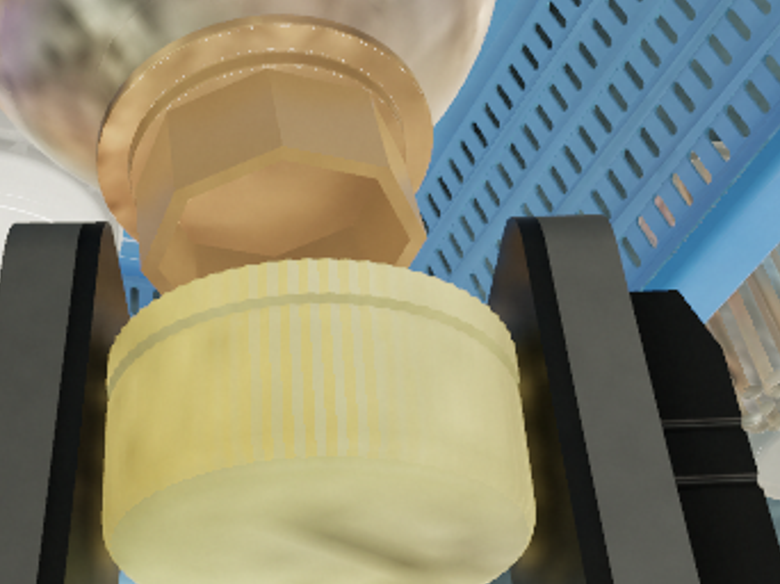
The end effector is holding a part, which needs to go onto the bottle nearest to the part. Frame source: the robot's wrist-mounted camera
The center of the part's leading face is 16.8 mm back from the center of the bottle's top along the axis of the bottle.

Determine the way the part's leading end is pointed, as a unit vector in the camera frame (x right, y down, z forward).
[-0.03, -0.80, 0.60]

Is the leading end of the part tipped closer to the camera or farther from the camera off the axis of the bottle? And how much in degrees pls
7 degrees closer

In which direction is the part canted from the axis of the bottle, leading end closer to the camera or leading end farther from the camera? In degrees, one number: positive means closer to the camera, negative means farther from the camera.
7

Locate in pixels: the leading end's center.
(312, 373)

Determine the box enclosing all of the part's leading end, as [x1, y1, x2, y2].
[107, 257, 516, 463]

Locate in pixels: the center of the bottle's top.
(286, 253)

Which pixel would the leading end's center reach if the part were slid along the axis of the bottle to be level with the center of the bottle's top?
(282, 217)

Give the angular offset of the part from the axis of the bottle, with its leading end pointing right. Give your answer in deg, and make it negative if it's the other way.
8

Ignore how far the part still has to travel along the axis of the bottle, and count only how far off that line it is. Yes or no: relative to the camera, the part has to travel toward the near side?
No

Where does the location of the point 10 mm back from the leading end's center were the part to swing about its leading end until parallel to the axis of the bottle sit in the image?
(333, 487)

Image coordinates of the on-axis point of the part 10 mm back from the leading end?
(316, 498)
